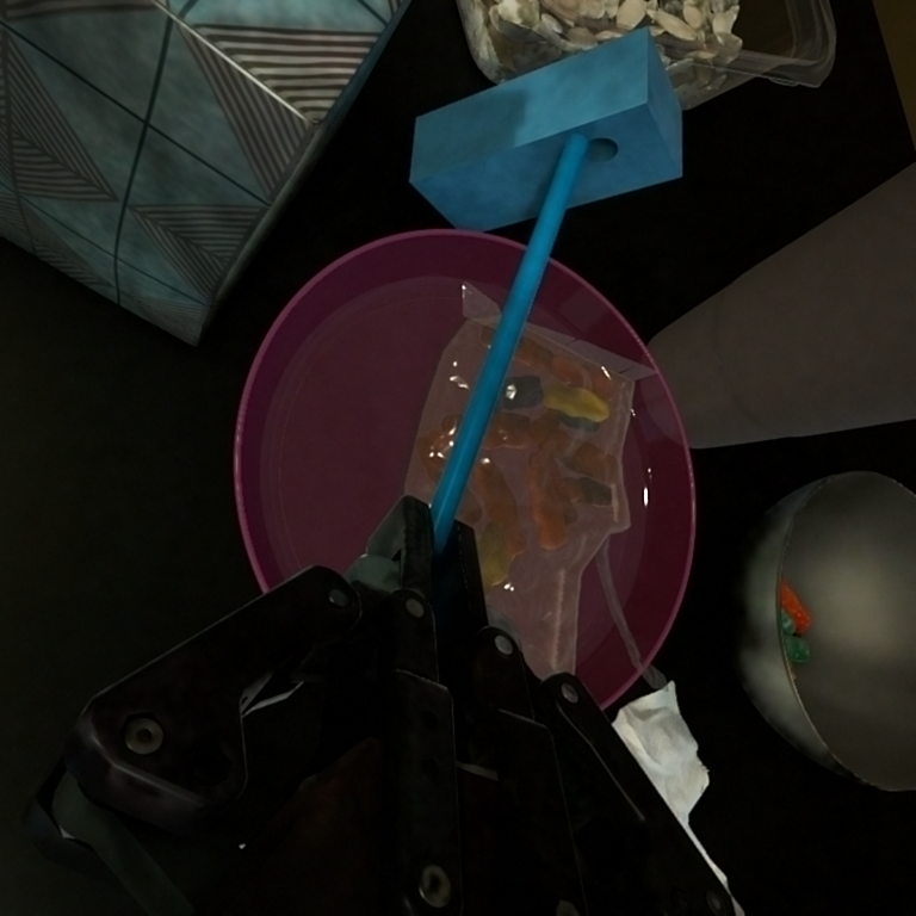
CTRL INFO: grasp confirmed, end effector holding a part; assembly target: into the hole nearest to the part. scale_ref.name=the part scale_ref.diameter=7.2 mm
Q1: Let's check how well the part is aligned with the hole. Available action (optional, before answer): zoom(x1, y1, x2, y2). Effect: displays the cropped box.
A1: zoom(470, 50, 660, 240)
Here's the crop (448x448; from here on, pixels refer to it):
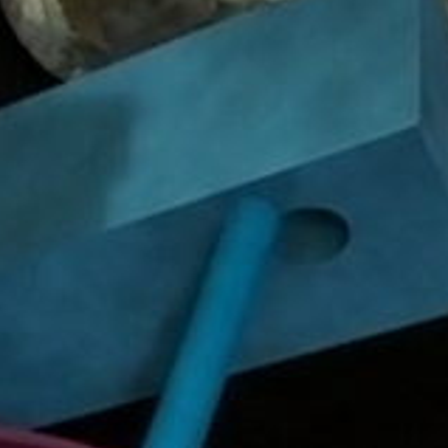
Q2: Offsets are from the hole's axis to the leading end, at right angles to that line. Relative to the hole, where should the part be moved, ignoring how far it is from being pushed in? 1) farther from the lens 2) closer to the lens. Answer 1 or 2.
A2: 1
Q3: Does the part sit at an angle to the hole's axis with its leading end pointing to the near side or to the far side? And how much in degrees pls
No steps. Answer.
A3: 6 degrees to the far side
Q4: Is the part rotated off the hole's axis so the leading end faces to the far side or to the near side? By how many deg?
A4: 6 degrees to the far side
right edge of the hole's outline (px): (350, 235)
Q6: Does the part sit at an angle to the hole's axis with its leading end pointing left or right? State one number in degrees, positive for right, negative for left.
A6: 14
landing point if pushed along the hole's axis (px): (258, 195)
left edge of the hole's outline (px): (263, 238)
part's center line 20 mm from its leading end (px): (216, 326)
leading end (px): (257, 214)
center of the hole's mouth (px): (306, 236)
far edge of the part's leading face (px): (256, 234)
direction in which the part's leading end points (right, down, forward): [0.33, -0.89, 0.31]
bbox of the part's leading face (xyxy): [232, 193, 282, 235]
